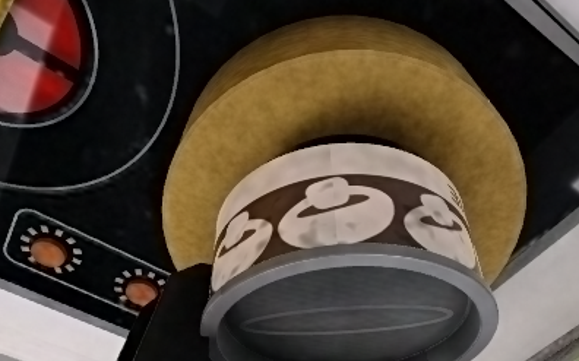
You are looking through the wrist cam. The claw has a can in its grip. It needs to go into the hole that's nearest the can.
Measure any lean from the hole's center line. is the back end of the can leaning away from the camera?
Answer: yes
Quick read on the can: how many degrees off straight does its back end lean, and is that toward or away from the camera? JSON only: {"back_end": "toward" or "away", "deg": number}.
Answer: {"back_end": "away", "deg": 14.1}
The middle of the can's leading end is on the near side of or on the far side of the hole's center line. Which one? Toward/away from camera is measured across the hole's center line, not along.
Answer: Near side
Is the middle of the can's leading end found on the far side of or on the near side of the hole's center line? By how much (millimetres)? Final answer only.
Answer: Near side, 10.2 mm
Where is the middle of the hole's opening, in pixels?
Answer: (341, 238)
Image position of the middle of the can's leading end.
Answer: (338, 238)
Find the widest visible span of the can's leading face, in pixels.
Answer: 247 px
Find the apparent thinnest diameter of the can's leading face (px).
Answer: 160 px
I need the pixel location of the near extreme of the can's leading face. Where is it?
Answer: (326, 143)
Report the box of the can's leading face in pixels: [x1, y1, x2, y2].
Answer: [216, 142, 463, 302]
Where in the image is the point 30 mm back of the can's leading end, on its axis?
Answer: (346, 340)
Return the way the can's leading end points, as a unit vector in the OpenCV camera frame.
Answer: [-0.01, -0.82, 0.57]
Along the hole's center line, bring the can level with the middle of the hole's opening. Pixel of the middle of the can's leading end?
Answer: (335, 209)
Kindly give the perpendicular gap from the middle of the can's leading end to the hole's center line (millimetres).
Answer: 10.3 mm
